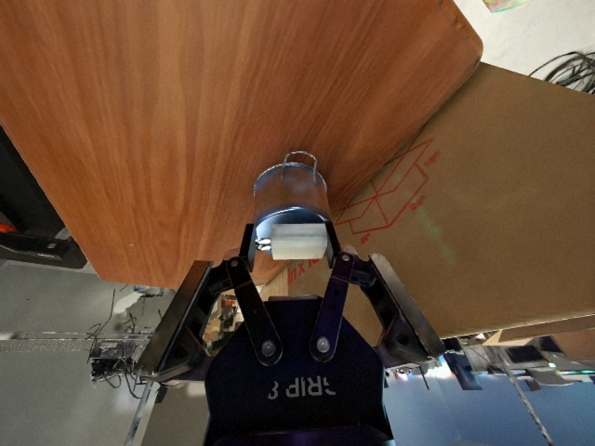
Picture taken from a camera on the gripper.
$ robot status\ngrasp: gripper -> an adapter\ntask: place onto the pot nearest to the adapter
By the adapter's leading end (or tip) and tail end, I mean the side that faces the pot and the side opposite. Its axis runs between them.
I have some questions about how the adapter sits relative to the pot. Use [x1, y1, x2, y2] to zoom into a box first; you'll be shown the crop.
[180, 130, 390, 340]
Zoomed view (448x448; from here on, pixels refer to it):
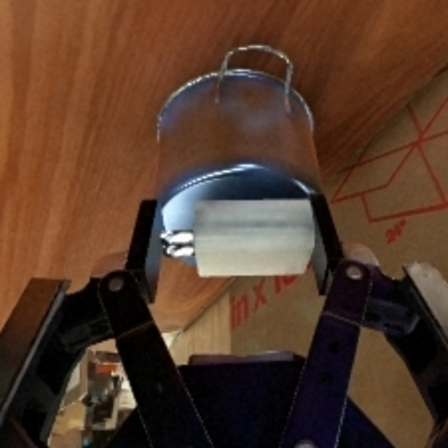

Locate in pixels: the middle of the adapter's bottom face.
(251, 216)

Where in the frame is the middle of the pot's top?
(241, 230)

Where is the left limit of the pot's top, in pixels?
(154, 236)

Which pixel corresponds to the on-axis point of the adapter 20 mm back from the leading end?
(253, 256)

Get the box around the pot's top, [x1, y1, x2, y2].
[153, 171, 325, 273]

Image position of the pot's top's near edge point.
(236, 170)

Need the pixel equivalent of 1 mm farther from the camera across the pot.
1.2

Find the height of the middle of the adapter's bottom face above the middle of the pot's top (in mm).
5.5 mm

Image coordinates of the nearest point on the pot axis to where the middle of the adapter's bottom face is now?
(241, 240)

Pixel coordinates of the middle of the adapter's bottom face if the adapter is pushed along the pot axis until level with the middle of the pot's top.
(250, 206)

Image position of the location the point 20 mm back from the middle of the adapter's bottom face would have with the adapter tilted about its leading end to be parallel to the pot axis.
(253, 254)

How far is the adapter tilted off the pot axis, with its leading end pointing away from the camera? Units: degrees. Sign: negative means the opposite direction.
-6

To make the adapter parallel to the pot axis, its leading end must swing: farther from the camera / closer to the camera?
Farther

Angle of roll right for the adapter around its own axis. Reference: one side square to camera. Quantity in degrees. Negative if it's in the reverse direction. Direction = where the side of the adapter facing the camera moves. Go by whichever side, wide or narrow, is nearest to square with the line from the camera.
4

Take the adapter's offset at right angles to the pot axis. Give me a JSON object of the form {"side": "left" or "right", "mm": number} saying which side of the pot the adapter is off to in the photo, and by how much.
{"side": "right", "mm": 5.0}

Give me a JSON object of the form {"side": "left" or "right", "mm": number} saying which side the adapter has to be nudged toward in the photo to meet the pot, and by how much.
{"side": "left", "mm": 5.0}

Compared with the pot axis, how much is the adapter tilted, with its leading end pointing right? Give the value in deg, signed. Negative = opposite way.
1

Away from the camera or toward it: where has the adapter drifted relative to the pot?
Toward it

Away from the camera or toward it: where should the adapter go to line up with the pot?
Away from it
